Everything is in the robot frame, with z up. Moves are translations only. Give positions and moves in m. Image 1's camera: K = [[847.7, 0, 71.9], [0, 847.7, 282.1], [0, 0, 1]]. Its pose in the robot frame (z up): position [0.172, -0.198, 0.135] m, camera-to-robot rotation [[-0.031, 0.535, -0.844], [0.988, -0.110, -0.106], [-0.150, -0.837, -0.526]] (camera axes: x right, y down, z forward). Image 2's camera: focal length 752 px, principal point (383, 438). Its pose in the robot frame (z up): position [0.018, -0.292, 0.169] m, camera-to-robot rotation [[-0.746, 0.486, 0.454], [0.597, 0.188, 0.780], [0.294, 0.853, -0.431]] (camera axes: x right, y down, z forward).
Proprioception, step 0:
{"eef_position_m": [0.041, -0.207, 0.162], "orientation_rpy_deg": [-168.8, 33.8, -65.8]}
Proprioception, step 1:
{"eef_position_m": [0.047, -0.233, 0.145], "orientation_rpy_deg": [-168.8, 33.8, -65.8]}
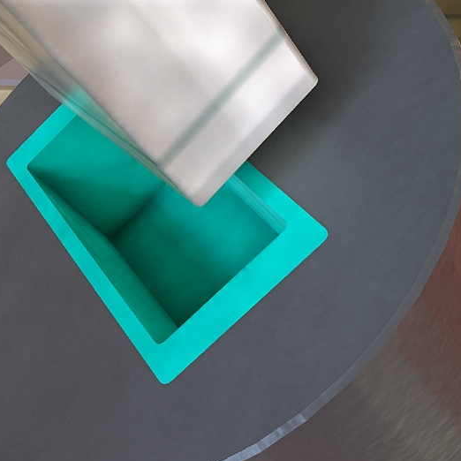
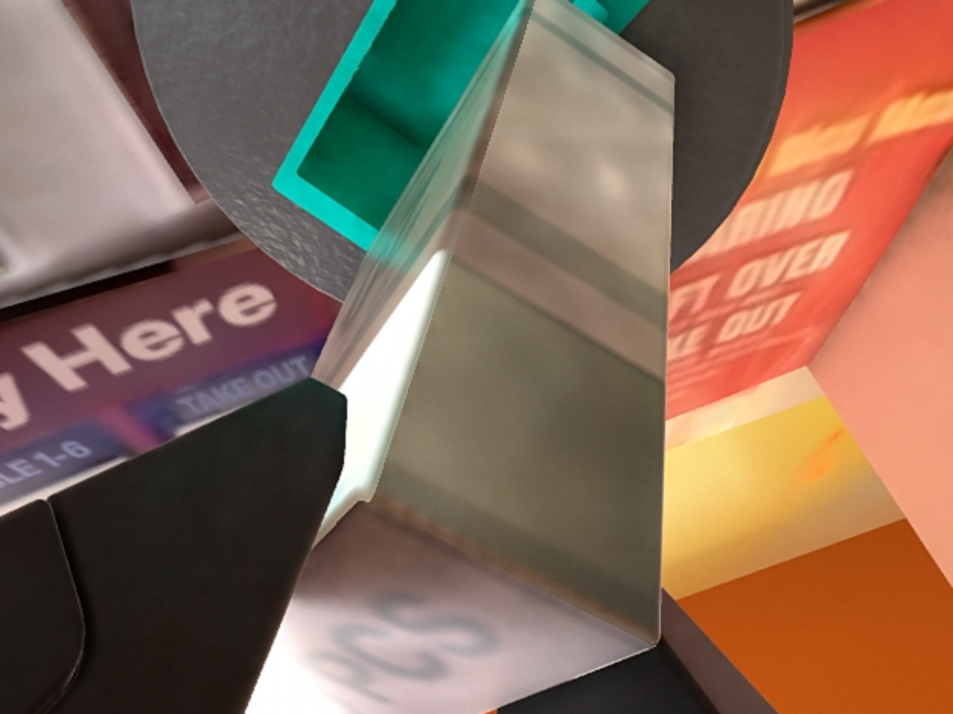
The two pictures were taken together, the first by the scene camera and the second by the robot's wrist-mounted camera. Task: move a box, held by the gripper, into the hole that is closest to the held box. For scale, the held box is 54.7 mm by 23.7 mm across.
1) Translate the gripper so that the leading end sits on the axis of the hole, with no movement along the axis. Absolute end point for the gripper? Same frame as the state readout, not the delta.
[0.053, -0.244, 0.137]

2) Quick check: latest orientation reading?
[-168.8, 33.8, -65.8]
